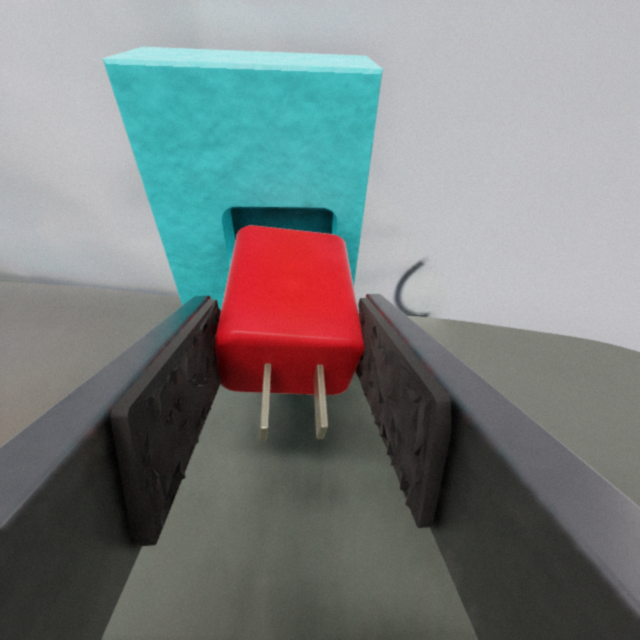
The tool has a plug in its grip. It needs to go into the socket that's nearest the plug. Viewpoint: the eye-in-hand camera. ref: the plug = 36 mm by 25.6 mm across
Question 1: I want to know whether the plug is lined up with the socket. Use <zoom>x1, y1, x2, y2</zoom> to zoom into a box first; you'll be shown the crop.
<zoom>100, 180, 430, 510</zoom>
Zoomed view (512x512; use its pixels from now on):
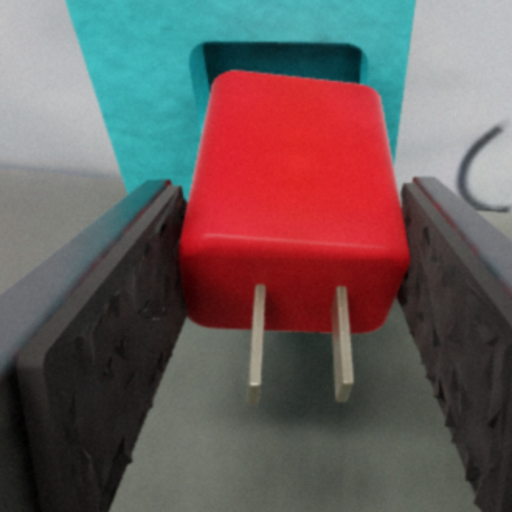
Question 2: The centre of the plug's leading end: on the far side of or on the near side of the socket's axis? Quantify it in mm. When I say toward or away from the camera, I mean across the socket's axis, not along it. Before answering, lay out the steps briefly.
Leading end at (294, 123), socket at (281, 101)
Gap along the axis ≈ 4.1 mm
Pushed straight in, it lands at (295, 113)
Its miss has a component of 11.2 px to the far side
Scale that way ≈ 3.81 px/mm
Offset = 11.2 / 3.81 = 2.9 mm
So: far side, 2.9 mm
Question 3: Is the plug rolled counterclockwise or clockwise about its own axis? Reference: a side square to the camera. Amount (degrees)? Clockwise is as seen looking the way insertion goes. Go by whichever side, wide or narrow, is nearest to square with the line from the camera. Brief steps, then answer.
Across its leading end, its midline runs from (213, 115) to (372, 130)
Square to the camera, that would run from (214, 121) to (373, 125)
So it's rolled about 5° clockwise
So: clockwise, 5°
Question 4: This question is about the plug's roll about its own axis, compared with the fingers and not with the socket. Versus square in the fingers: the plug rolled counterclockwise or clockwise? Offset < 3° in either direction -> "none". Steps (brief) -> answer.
Across its leading end, its midline runs from (213, 115) to (372, 130)
Square in the fingers, that would run from (214, 122) to (373, 123)
So it's rolled about 7° clockwise
So: clockwise
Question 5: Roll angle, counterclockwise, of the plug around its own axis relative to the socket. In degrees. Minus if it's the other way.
-7
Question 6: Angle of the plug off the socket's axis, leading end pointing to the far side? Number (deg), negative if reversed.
-4
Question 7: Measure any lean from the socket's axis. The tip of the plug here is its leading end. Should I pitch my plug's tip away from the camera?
Yes.
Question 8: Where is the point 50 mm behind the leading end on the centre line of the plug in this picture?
(292, 314)
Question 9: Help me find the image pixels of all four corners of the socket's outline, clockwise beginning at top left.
(184, 40), (370, 43), (362, 151), (204, 151)
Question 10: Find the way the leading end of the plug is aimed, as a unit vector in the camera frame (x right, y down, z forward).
[-0.05, -0.73, 0.68]
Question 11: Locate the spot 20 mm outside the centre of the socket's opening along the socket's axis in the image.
(277, 154)
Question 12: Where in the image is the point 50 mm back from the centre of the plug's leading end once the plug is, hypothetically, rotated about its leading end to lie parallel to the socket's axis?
(289, 302)
